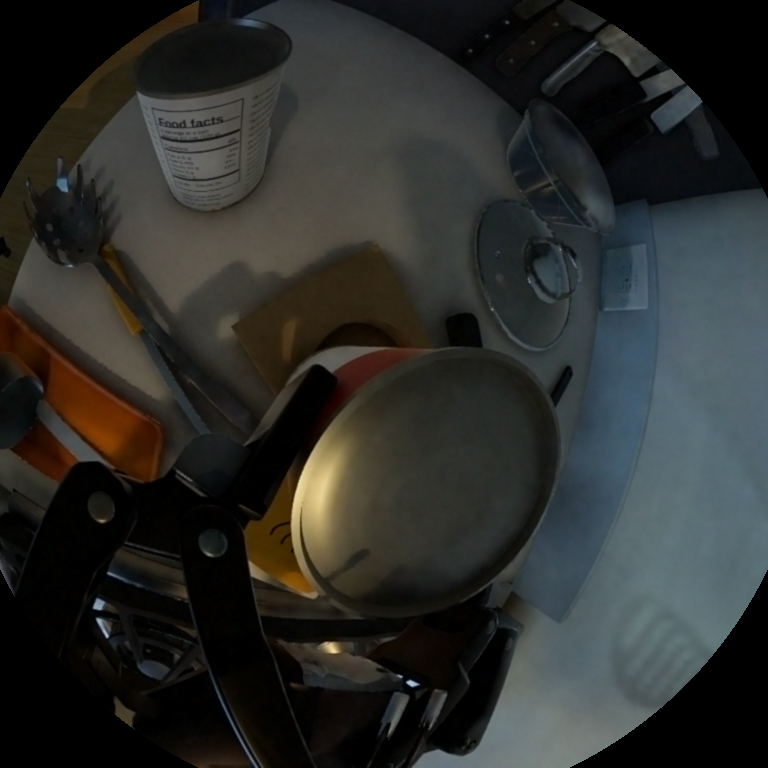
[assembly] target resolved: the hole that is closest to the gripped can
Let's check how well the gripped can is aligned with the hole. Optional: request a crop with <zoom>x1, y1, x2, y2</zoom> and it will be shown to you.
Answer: <zoom>150, 210, 580, 640</zoom>
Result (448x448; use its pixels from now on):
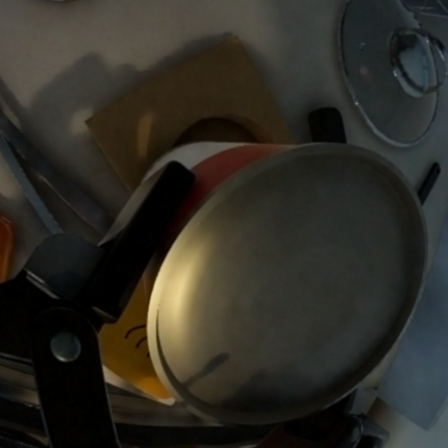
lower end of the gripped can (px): (205, 210)
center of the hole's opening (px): (228, 177)
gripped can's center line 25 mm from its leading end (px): (217, 221)
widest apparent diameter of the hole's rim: 127 px
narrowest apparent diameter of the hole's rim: 118 px
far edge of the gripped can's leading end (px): (263, 228)
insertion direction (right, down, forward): [-0.42, -0.08, 0.90]
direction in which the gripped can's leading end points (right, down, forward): [-0.35, -0.13, 0.93]
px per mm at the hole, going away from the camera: 1.5
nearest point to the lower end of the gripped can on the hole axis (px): (236, 179)
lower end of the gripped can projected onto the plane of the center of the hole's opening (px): (199, 206)
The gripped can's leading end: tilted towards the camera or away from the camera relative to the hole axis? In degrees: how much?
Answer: 3° away
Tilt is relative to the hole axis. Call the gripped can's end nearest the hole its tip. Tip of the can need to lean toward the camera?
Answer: Yes
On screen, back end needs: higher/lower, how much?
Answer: Higher, 4°
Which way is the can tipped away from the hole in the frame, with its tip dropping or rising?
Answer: rising
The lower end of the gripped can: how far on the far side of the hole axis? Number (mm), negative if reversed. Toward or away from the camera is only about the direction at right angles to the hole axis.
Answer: -11
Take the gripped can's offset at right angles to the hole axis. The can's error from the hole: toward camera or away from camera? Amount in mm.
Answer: Toward camera, 11 mm.
